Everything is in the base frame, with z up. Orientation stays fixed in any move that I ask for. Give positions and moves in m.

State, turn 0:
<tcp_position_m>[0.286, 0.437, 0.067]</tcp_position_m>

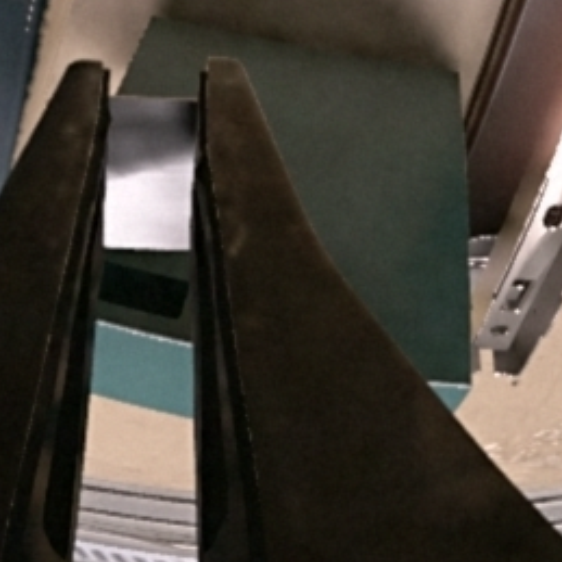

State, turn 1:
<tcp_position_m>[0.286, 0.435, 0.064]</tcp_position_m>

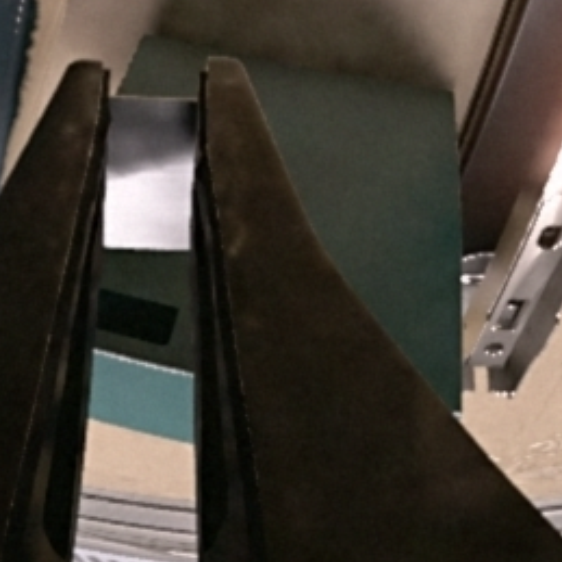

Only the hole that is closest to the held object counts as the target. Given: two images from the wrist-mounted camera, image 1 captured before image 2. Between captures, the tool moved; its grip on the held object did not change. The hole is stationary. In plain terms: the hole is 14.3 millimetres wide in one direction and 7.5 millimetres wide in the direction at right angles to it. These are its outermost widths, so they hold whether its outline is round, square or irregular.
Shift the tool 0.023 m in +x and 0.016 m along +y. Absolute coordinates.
[0.309, 0.451, 0.064]
